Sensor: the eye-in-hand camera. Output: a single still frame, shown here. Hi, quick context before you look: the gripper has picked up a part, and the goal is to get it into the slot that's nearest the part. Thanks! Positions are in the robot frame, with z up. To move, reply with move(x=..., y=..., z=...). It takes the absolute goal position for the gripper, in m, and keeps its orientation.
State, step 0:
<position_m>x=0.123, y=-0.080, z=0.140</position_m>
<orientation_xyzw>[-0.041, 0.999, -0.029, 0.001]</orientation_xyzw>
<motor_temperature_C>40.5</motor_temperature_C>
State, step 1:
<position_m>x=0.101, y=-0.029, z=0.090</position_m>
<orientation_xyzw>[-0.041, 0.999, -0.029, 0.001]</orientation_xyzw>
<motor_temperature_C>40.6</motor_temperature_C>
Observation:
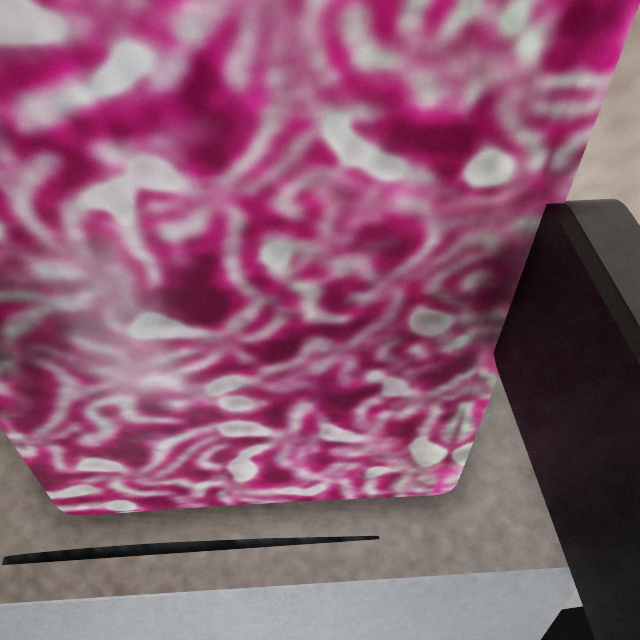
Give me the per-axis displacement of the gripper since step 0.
x=-0.022, y=0.051, z=-0.050
